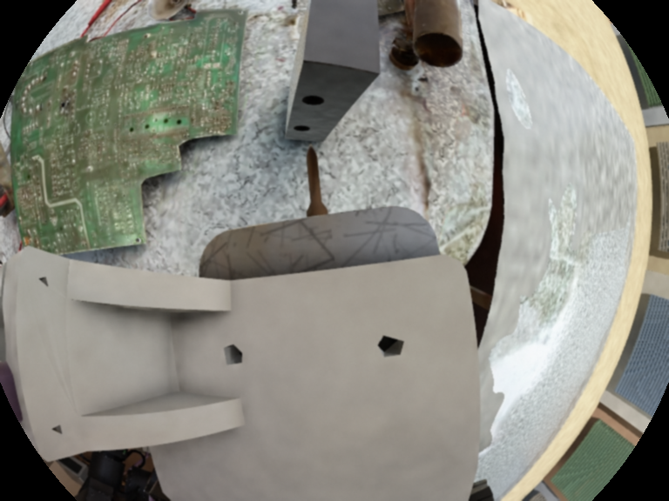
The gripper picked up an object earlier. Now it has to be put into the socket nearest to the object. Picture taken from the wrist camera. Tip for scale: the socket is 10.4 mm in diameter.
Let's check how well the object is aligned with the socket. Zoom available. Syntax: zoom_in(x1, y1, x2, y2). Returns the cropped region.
zoom_in(250, 80, 370, 200)
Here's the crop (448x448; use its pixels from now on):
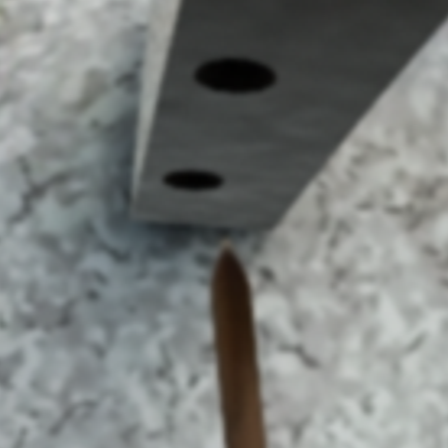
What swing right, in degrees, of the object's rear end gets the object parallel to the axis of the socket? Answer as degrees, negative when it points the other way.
-8
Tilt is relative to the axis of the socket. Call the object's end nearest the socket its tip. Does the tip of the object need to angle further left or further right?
Further right
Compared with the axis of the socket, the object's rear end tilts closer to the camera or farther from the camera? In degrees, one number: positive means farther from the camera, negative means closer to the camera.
-1
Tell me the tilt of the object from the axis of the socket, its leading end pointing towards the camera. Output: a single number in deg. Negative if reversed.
-1
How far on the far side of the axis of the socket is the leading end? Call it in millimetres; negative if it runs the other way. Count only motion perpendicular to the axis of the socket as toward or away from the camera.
-0.2
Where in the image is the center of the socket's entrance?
[235, 76]
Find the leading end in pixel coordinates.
[224, 231]
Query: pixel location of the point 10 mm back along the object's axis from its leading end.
[232, 309]
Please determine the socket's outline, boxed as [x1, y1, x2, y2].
[193, 58, 276, 93]
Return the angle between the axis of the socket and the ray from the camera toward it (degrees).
64
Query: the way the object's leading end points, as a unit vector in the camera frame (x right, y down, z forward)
[-0.10, -0.98, -0.14]
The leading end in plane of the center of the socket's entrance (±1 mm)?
No
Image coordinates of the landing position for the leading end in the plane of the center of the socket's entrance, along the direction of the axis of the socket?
[235, 75]
